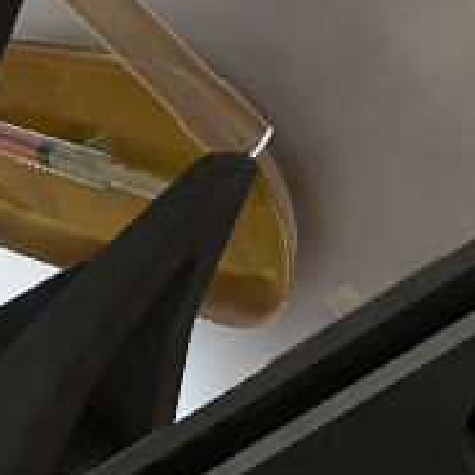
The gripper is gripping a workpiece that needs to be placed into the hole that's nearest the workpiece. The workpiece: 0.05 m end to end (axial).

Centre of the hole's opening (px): (247, 149)
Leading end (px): (336, 289)
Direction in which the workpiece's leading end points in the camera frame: [-0.52, -0.85, -0.09]
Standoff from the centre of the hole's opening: 22.0 mm
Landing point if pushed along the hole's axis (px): (230, 191)

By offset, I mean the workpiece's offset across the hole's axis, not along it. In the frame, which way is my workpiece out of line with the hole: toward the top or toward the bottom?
bottom

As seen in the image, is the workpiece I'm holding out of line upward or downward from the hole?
downward

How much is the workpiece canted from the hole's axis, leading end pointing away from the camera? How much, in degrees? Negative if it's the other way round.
-4

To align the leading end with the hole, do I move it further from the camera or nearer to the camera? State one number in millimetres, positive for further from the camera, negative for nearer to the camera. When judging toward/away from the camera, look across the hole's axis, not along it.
-9.5

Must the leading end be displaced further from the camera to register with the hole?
No
